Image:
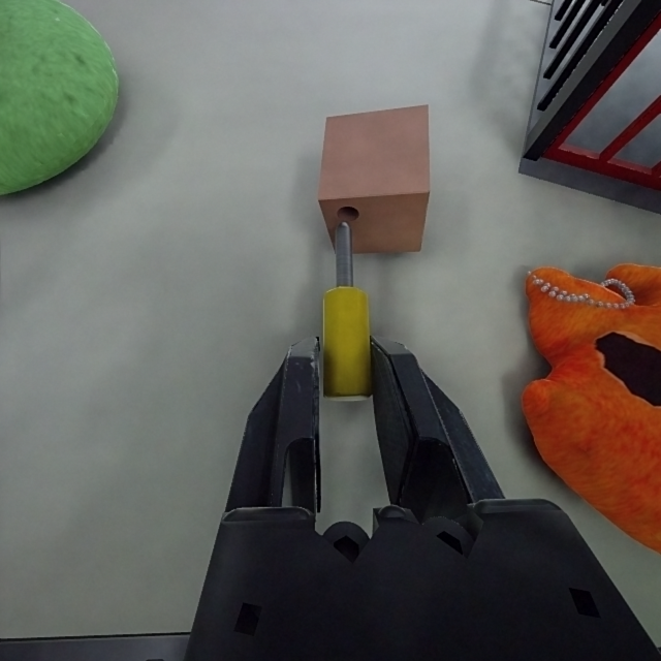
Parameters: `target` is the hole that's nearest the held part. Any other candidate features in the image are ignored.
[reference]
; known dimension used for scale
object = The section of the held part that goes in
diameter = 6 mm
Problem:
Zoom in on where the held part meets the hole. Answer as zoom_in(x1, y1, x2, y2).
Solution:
zoom_in(270, 180, 400, 310)
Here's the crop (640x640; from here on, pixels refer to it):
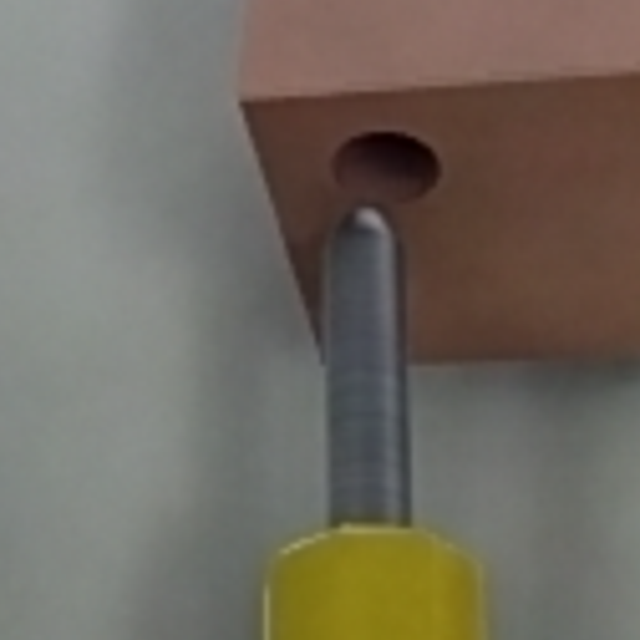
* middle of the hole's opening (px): x=385, y=169
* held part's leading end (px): x=363, y=222
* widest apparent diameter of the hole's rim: 110 px
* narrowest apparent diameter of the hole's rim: 72 px
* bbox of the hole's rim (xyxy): [331, 131, 440, 203]
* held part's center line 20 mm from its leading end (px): x=368, y=463
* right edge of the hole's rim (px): x=440, y=172
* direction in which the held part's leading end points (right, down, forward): [0.00, -0.95, 0.32]
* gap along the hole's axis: 2.5 mm
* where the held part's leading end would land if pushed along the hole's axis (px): x=365, y=194
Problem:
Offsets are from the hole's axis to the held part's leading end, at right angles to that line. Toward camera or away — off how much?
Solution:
3.0 mm away from the camera.
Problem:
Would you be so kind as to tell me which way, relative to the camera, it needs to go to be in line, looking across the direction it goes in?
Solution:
Toward the camera
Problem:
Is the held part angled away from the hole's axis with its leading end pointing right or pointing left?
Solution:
left
